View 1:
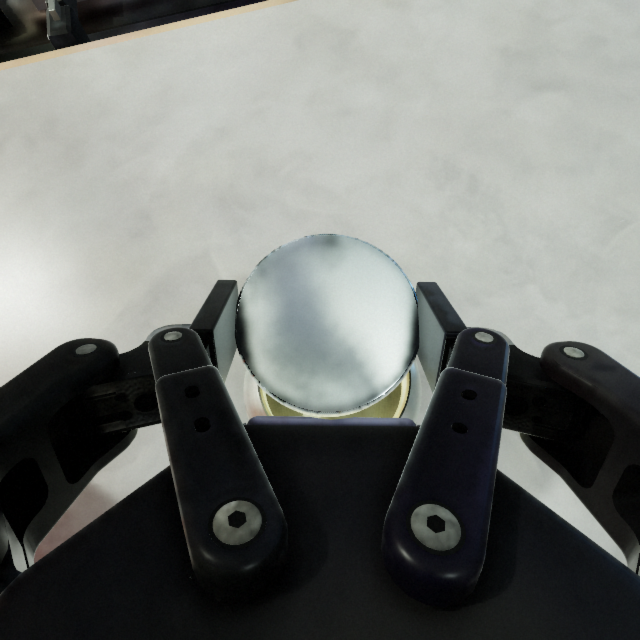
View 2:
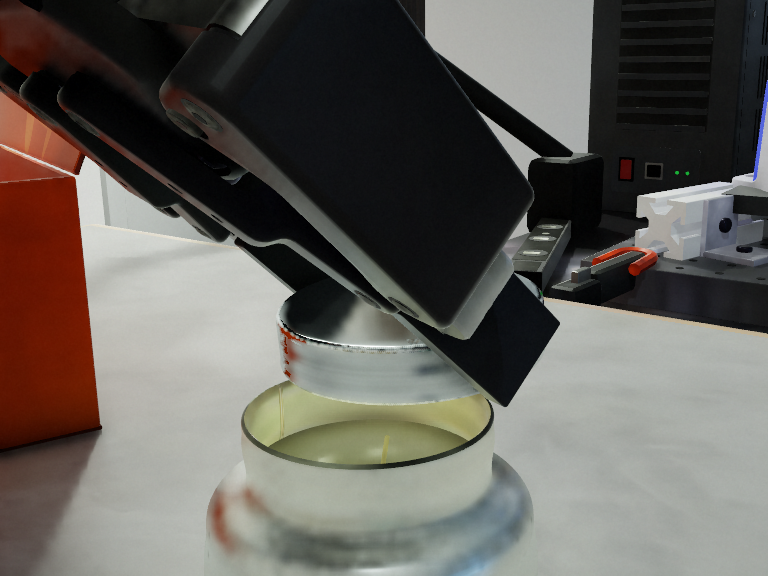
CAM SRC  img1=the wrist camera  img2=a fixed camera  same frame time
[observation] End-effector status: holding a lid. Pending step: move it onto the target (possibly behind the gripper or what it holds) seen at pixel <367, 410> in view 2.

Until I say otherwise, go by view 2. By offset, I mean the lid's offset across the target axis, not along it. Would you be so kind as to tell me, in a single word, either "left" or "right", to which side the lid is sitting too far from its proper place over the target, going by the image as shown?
right
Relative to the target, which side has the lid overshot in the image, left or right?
Right
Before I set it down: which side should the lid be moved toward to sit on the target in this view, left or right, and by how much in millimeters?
Left, 10.9 millimeters
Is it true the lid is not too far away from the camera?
No
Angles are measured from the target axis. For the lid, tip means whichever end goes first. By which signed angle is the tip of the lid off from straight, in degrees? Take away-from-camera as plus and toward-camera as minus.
+3°
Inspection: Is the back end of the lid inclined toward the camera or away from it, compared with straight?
The back end is inclined 3° toward the camera.
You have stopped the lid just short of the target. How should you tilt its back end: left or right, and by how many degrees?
Right, 4°
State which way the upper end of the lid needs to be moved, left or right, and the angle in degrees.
Right, 4 degrees
